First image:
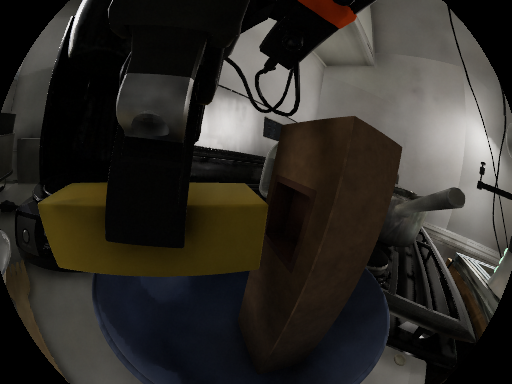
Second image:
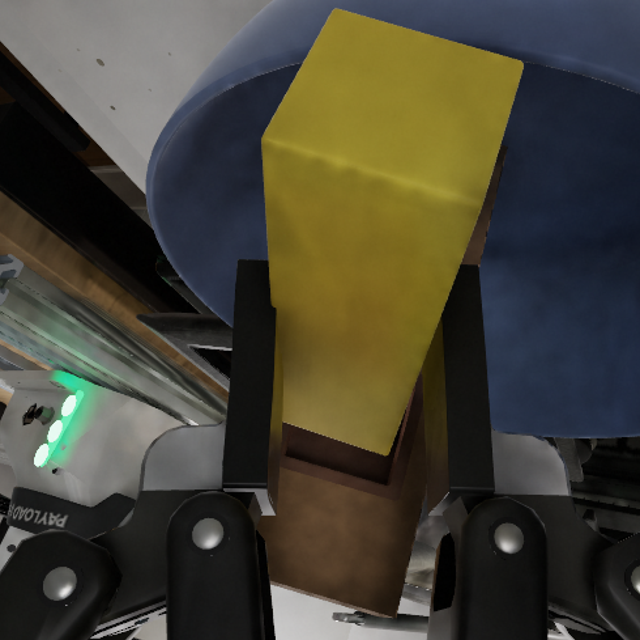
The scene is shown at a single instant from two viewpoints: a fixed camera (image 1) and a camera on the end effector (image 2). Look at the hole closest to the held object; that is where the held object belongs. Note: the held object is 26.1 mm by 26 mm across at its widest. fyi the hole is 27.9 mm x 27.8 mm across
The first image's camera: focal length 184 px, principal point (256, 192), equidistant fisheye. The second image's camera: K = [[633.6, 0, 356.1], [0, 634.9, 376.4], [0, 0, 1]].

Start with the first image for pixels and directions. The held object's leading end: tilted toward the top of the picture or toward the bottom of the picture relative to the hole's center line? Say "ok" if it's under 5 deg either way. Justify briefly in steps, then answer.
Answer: Leading end at (251, 223)
50 mm back along its center line: (123, 225)
If it were straight, that would be at (122, 209)
The difference has a component of 16.2 px toward the bottom of the picture
At about 2.73 px/mm, that's 16.2 / 2.73 = 5.9 mm
Its back end leans asin(5.9 / 50) = 7° that way, so its leading end points toward the top of the picture
Answer: Up

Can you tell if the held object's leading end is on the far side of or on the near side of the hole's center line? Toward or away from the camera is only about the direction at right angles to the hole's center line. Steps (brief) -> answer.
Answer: The first image: leading end at (251, 223), hole at (283, 219)
The second image: leading end at (350, 389), hole at (350, 418)
Let g be the gap along the axis, d the offset away from the first image's camera, and s the offset downward in the first image
s ≈ 2.6 mm
In the first image it looks 12.3 mm out along the axis: 0.87 g + 0.5 d - 0.01 s = 12.3
In the second image it looks -1.9 mm across the axis (right is positive): 0.94 d - 0.34 s = -1.9
Solving: g = 14.8 mm, d = -1.1 mm
Answer: Near side

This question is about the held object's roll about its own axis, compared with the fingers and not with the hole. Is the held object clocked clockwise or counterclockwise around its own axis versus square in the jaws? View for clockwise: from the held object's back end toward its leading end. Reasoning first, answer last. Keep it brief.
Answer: Across its leading end, its midline runs from (248, 250) to (255, 191)
Square in the fingers, that would run from (252, 254) to (251, 190)
So it's rolled about 18° clockwise
Answer: Clockwise

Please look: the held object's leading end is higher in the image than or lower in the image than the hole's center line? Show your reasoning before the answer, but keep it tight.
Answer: Leading end at (251, 223), hole at (283, 219)
Gap along the axis ≈ 14.8 mm
Pushed straight in, it lands at (284, 225)
Its miss has a component of 6.1 px toward the bottom of the picture
Scale that way ≈ 2.33 px/mm
Offset = 6.1 / 2.33 = 2.6 mm
Answer: Lower

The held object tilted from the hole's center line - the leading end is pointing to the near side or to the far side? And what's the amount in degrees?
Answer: Near side, 1 deg

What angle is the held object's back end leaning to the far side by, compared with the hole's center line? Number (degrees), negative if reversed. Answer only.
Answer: +1

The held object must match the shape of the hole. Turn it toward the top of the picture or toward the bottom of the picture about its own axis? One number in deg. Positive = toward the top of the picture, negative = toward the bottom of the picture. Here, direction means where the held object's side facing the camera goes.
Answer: +3

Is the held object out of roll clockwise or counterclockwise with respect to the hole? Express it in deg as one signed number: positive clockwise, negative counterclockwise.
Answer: +3

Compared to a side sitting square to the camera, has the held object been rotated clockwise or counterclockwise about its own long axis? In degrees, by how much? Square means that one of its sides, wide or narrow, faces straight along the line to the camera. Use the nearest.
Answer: Clockwise, 28 deg

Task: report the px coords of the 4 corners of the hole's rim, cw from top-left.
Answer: (277, 181), (310, 197), (290, 264), (265, 233)

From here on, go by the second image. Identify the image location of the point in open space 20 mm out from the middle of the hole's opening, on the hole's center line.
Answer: (357, 392)

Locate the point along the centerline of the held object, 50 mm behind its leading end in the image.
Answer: (373, 255)

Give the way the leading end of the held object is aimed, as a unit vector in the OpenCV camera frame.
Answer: [-0.09, 0.45, 0.89]

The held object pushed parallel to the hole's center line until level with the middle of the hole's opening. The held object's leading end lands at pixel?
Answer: (345, 408)

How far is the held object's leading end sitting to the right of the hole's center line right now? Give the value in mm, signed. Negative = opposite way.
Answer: -1.8

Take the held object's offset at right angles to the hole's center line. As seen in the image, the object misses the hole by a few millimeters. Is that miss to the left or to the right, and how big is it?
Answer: To the left, 1.8 mm
